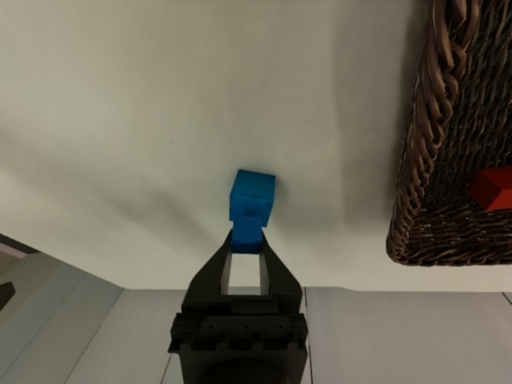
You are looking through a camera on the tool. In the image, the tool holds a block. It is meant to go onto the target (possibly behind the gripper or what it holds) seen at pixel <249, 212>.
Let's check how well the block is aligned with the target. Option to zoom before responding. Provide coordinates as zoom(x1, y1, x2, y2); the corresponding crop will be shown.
zoom(200, 150, 310, 260)
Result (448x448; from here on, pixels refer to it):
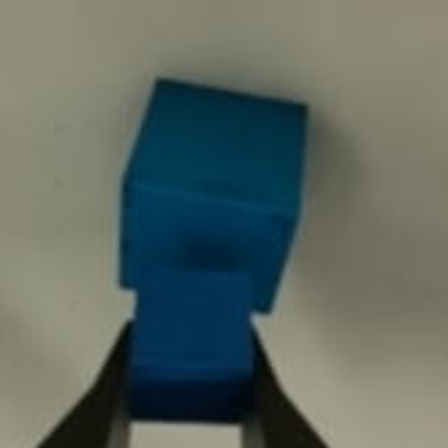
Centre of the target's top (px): (201, 255)
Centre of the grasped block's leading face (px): (191, 301)
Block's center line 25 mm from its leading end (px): (188, 384)
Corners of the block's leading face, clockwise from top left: (138, 265), (250, 271), (238, 333), (137, 329)
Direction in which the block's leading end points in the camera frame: [-0.01, -0.69, 0.72]
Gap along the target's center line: 1.8 cm
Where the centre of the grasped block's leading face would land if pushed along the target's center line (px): (201, 251)
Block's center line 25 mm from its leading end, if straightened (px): (174, 383)
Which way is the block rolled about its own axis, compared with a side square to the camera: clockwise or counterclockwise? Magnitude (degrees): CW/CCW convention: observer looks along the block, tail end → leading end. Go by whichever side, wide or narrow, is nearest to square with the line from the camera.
Clockwise, 2.4°
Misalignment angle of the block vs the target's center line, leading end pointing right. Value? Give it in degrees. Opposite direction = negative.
-8.0
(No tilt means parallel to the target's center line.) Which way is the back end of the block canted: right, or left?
It's canted right.
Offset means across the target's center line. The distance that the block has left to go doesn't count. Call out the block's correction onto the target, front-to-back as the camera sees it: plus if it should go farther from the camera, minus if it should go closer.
+2 mm
